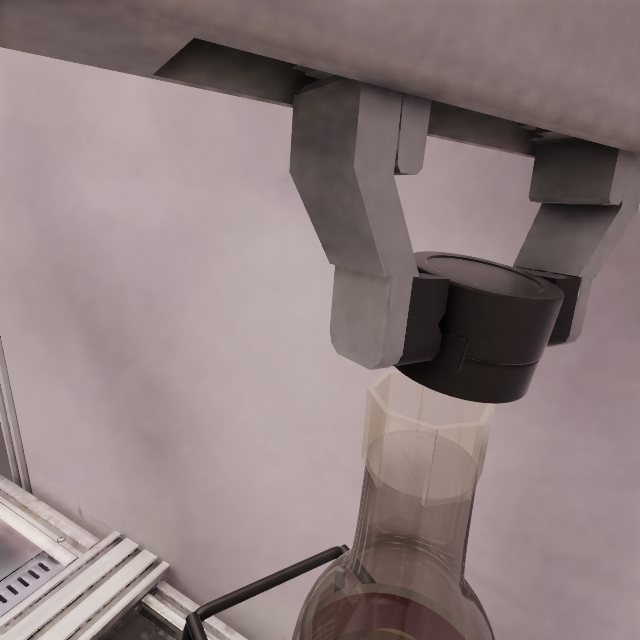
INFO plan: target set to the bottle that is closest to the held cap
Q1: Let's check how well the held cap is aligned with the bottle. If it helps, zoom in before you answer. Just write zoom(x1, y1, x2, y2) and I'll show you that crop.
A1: zoom(340, 200, 640, 500)
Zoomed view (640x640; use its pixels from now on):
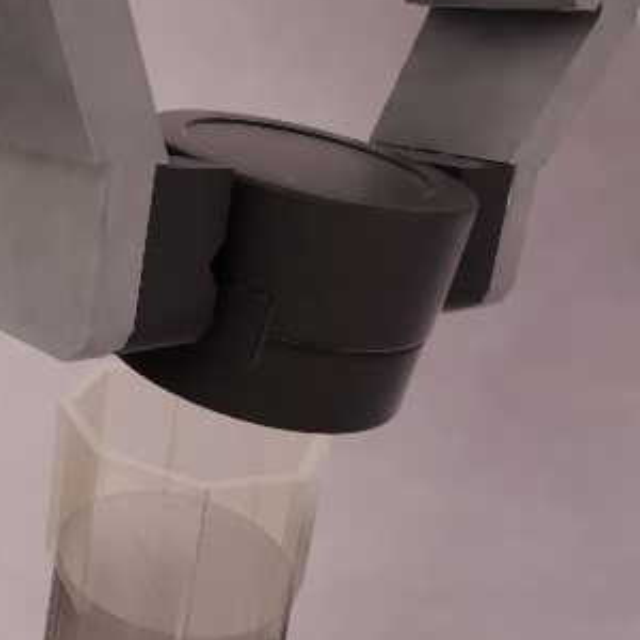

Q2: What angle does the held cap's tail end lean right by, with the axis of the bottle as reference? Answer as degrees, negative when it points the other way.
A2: 7

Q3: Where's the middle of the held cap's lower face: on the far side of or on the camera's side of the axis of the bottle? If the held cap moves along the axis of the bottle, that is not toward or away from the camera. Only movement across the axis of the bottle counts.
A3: Far side

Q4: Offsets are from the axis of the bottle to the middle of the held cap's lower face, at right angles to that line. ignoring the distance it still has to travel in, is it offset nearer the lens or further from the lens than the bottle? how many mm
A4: further from the lens, 4.6 mm
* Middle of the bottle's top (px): [193, 415]
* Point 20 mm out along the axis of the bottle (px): [218, 242]
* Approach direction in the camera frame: [-0.05, 0.94, 0.35]
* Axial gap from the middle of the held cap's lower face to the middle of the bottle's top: 6.2 mm
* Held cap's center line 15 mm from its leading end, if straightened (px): [264, 224]
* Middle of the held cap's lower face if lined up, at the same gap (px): [201, 364]
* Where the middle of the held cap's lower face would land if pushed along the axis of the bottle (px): [235, 403]
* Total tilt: 7°
